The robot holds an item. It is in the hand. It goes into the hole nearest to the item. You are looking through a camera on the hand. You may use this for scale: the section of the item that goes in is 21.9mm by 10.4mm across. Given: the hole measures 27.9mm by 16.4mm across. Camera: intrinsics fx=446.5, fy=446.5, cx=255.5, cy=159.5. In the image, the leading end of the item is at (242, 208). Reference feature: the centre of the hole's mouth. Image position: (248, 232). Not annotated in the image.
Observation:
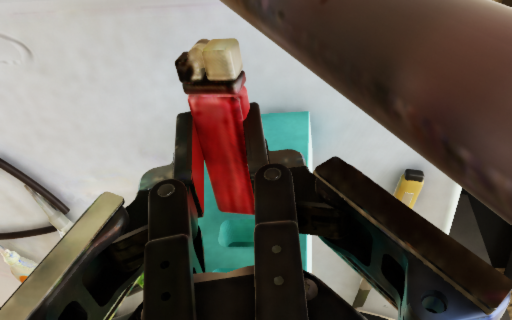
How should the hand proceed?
Swing the item's rear end 4° to the near side, pivoting on its leading end. Turn it 10° counterclockwise, as seen from its rear end. Move the item 0.0041 m to the near side. Then guide it straight in.
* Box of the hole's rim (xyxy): [216, 218, 280, 247]
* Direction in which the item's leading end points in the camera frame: [0.16, 0.80, 0.58]
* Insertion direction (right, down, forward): [0.14, 0.76, 0.63]
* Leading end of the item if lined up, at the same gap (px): (244, 215)
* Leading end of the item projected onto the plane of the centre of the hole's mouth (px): (246, 226)
